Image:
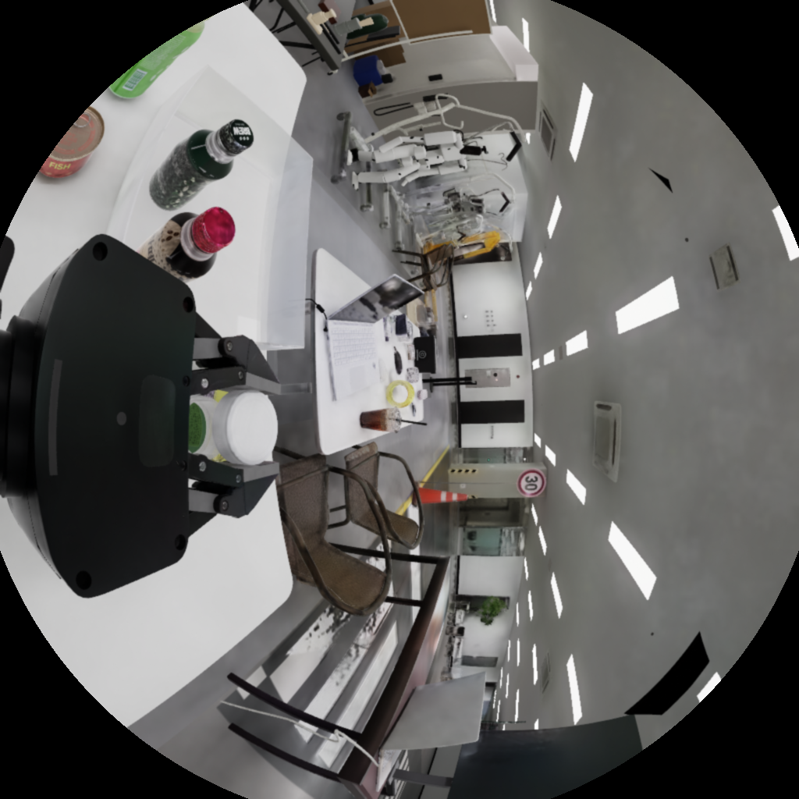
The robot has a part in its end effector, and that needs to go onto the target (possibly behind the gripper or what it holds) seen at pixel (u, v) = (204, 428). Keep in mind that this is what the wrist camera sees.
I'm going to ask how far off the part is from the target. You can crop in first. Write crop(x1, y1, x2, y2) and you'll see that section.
crop(130, 360, 290, 520)
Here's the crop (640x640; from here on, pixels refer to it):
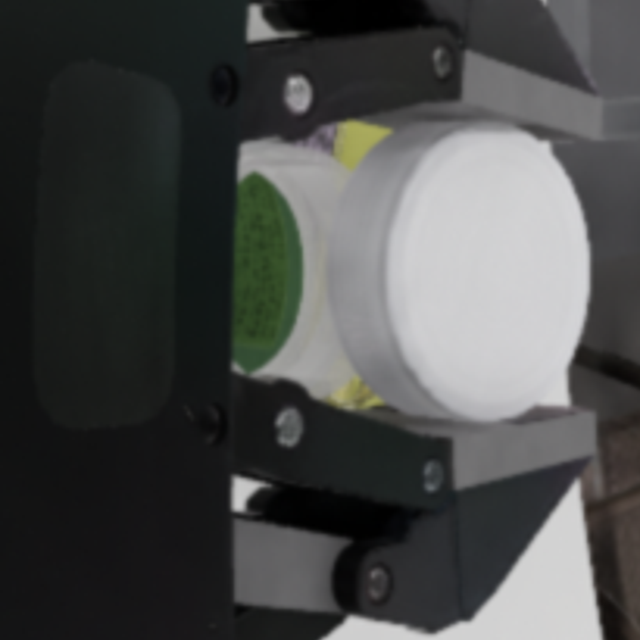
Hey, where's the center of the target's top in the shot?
(298, 275)
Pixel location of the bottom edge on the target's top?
(298, 405)
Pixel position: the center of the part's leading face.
(437, 269)
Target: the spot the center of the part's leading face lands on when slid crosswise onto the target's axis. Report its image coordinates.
(377, 279)
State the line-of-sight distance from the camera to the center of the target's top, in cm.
17.1 cm
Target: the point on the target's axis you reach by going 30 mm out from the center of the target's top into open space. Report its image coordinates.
(436, 282)
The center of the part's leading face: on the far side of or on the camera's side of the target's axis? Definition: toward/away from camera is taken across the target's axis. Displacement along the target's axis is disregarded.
Far side
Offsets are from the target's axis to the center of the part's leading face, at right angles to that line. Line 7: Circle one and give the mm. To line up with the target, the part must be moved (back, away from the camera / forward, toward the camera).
Forward, toward the camera, 10.8 mm
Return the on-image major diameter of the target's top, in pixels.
259
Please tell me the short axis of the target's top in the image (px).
197
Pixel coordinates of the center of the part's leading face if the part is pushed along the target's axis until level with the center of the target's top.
(357, 266)
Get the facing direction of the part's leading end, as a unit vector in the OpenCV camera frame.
[-0.96, 0.03, 0.28]
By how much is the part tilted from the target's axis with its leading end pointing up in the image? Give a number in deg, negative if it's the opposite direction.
0
